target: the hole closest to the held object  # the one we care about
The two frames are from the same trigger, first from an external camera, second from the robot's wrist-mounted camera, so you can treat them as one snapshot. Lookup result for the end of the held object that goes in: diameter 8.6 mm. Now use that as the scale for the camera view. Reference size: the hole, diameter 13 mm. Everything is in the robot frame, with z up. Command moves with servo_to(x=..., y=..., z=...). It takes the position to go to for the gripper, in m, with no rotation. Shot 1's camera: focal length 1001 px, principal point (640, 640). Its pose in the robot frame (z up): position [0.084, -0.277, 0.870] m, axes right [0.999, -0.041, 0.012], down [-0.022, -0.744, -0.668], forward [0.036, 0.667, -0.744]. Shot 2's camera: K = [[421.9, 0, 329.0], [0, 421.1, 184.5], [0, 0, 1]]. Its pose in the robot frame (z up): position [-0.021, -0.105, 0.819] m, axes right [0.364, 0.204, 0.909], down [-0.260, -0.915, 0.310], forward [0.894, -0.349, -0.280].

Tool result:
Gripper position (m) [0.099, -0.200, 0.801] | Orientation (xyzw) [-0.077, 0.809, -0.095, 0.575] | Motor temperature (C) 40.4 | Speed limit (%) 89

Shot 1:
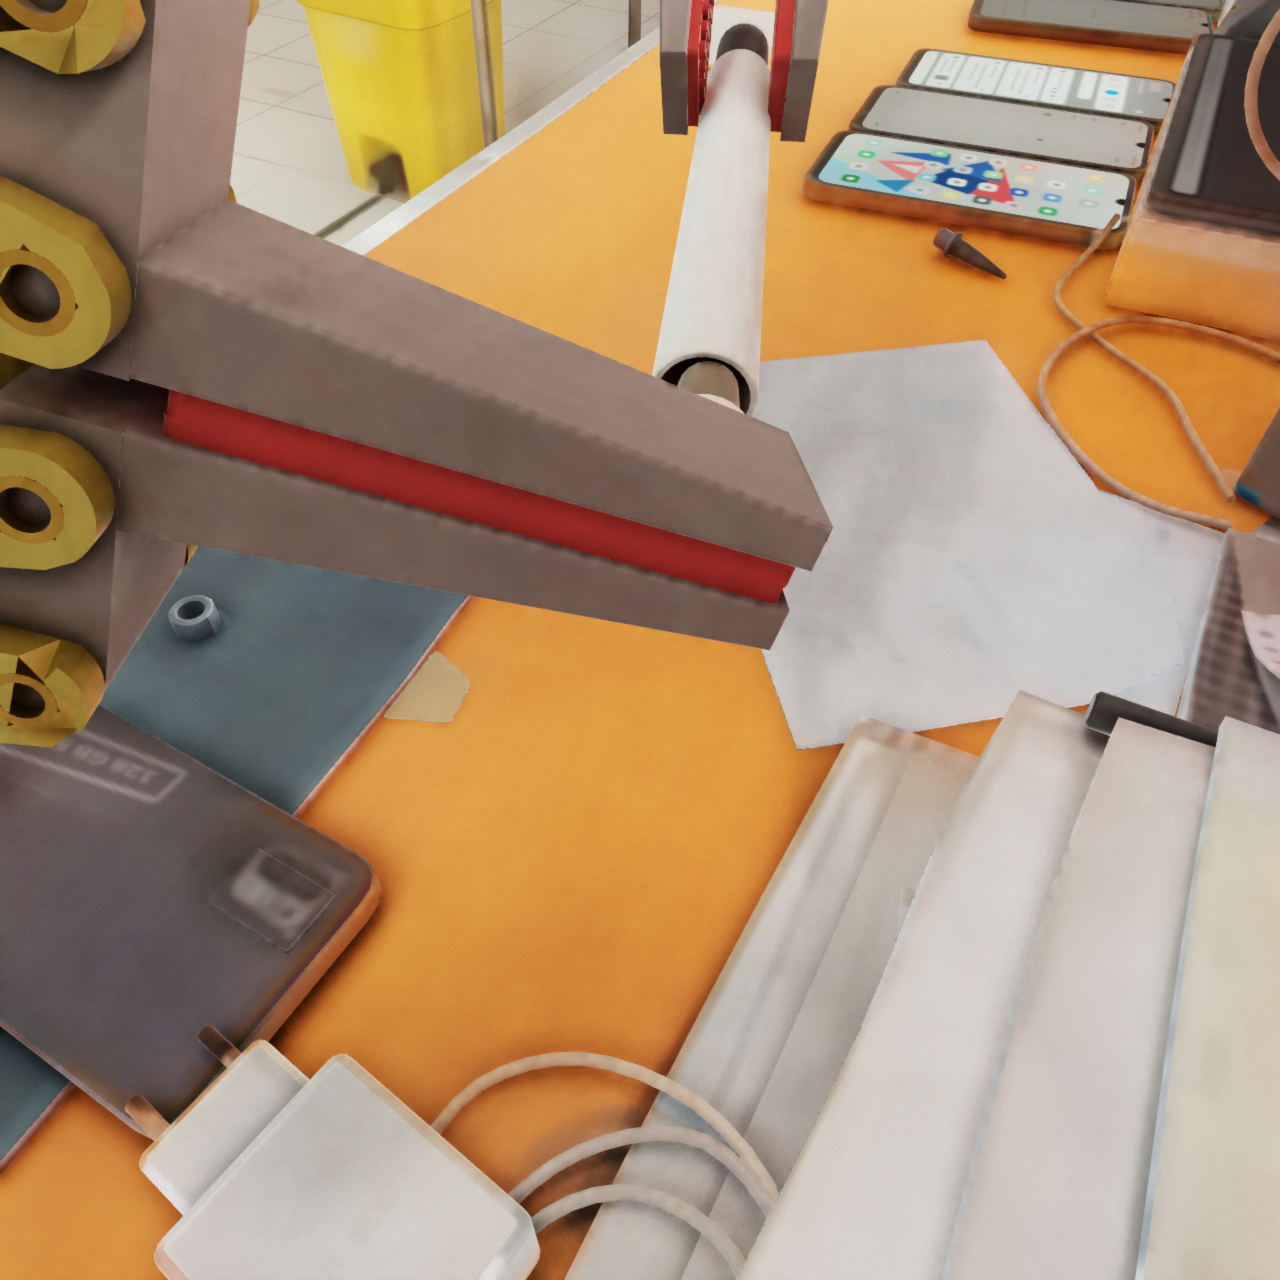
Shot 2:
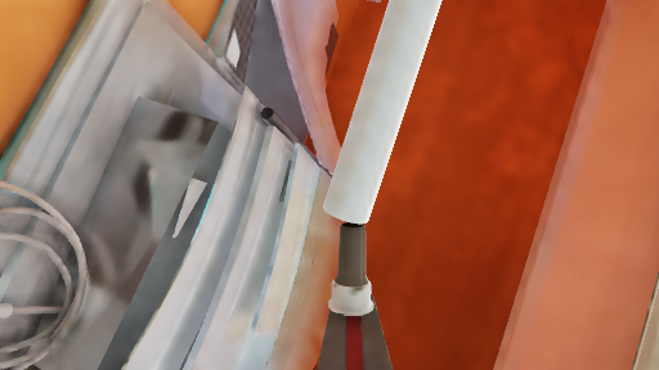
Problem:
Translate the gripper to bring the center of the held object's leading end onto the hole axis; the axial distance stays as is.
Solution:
servo_to(x=0.098, y=-0.200, z=0.798)

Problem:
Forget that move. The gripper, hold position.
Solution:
servo_to(x=0.099, y=-0.200, z=0.801)
